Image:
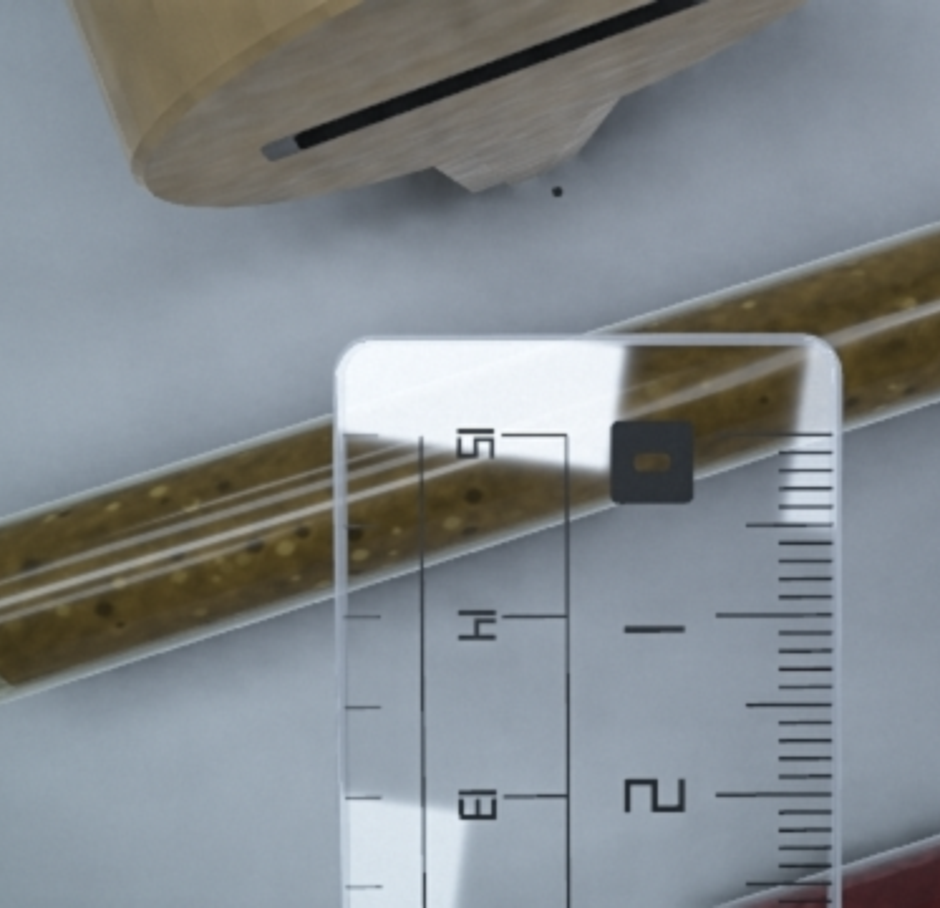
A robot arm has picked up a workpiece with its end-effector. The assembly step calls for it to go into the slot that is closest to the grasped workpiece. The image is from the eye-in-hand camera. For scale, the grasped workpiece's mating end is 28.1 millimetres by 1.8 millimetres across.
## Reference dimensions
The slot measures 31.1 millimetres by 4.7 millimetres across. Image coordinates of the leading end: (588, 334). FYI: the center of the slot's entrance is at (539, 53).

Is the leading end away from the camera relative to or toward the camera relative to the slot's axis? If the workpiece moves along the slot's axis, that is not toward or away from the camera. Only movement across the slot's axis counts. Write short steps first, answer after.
Leading end at (588, 334), slot at (539, 53)
Gap along the axis ≈ 17.2 mm
Pushed straight in, it lands at (476, 42)
Its miss has a component of 33.1 px toward the camera
Scale that way ≈ 4.0 px/mm
Offset = 33.1 / 4.0 = 8.3 mm
So: Toward

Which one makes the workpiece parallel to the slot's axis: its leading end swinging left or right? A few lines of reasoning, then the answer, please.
Leading end at (588, 334)
20 mm back along its center line: (588, 693)
If it were straight, that would be at (716, 670)
The difference has a component of 127.0 px left
At about 17.89 px/mm, that's 127.0 / 17.89 = 7.1 mm
Its back end leans asin(7.1 / 20) = 21° that way, so its leading end points right
So: Left

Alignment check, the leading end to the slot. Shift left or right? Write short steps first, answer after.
Leading end at (588, 334), slot at (539, 53)
Gap along the axis ≈ 17.2 mm
Pushed straight in, it lands at (476, 42)
Its miss has a component of 54.5 px left
Scale that way ≈ 17.33 px/mm
Offset = 54.5 / 17.33 = 3.1 mm
So: Right

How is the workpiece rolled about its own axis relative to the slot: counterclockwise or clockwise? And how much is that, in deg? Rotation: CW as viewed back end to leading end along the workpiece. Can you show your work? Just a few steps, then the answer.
Across its leading end, its midline runs from (341, 334) to (833, 334)
Matched to the slot, that would run from (339, 334) to (831, 334)
So it's rolled about 3° counterclockwise
So: Counterclockwise, 3°

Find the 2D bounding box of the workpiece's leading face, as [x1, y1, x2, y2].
[339, 333, 835, 335]

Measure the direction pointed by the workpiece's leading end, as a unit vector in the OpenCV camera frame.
[0.00, -1.00, -0.03]

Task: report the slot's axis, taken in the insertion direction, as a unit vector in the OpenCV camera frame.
[-0.36, -0.93, -0.03]

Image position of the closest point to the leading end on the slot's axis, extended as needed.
(641, 321)
